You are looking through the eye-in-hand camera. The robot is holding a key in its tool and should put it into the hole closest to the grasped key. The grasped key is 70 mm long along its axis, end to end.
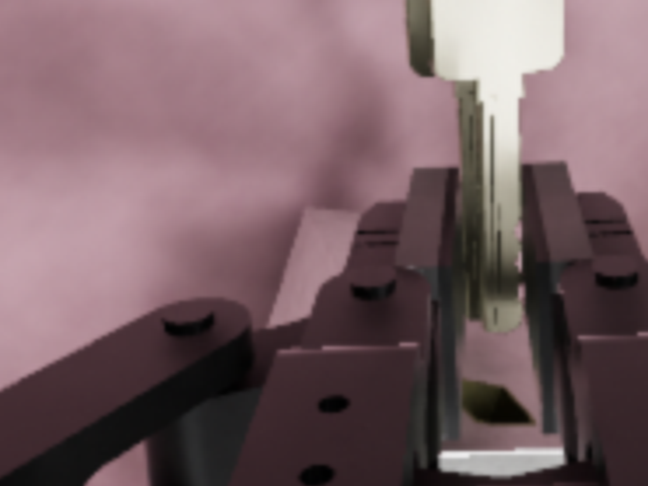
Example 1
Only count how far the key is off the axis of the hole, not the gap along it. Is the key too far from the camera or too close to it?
Too far from the camera, by 13.0 mm.

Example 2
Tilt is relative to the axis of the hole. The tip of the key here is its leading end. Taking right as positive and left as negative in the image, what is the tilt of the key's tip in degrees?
20°

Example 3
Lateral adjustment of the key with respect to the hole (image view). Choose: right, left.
Right

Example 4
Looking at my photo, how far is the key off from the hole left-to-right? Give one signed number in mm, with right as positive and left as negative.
-3.0 mm
